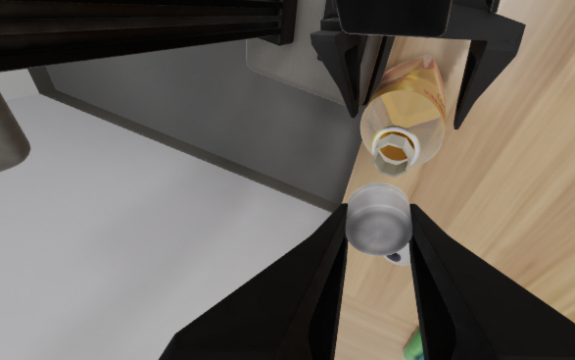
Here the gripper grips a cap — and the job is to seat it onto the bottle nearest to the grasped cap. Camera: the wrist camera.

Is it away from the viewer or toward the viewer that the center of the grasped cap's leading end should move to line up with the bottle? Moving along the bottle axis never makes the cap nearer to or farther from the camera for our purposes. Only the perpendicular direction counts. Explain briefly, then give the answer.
Leading end at x=378, y=209, bottle at x=391, y=160
Gap along the axis ≈ 37.3 mm
Pushed straight on, it lands at x=391, y=167
Its miss has a component of 6.6 px away from the viewer
Scale that way ≈ 1.41 px/mm
Offset = 6.6 / 1.41 = 4.7 mm
So: toward

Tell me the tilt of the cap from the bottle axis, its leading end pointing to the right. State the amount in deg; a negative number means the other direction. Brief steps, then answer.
Leading end at x=378, y=209
10 mm back along its center line: x=378, y=223
If it were straight, that would be at x=373, y=224
The difference has a component of 4.5 px to the right
At about 2.28 px/mm, that's 4.5 / 2.28 = 2.0 mm
Its rear end leans asin(2.0 / 10) = 12° that way, so its leading end points to the left
So: -12

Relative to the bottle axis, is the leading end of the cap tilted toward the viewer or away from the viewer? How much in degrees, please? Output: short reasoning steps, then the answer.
Leading end at x=378, y=209
10 mm back along its center line: x=378, y=223
If it were straight, that would be at x=373, y=224
The difference has a component of 1.6 px toward the viewer
At about 1.61 px/mm, that's 1.6 / 1.61 = 1.0 mm
Its rear end leans asin(1.0 / 10) = 6° that way, so its leading end points away from the viewer
So: 6 deg away
